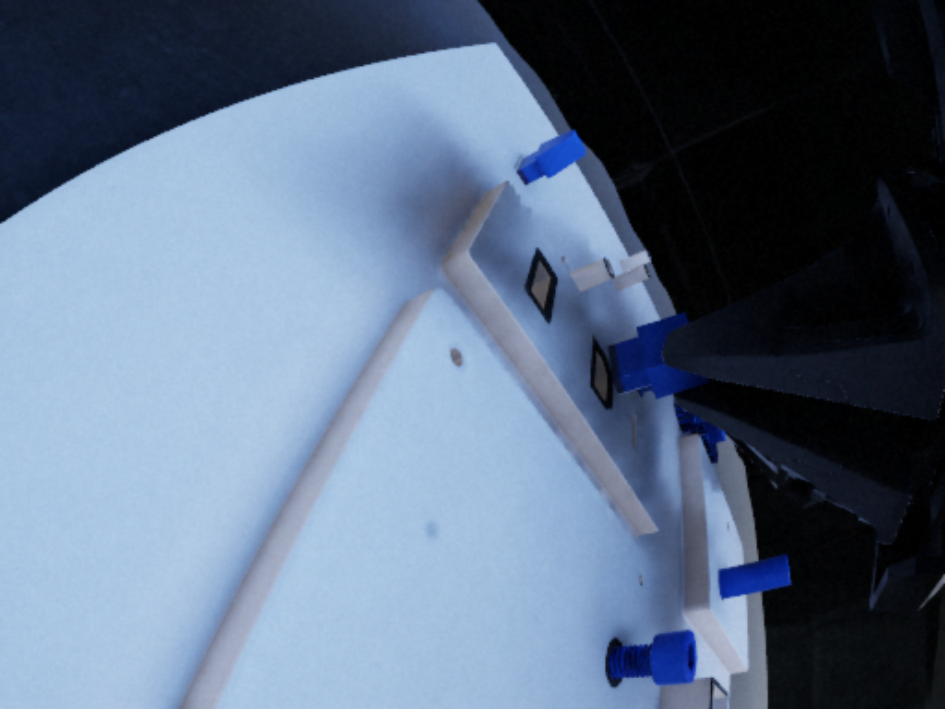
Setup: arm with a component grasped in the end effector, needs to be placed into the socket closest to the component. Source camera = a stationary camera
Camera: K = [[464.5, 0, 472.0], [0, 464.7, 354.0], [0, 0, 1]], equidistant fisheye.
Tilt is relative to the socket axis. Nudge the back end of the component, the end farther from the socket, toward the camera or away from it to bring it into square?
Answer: Toward the camera
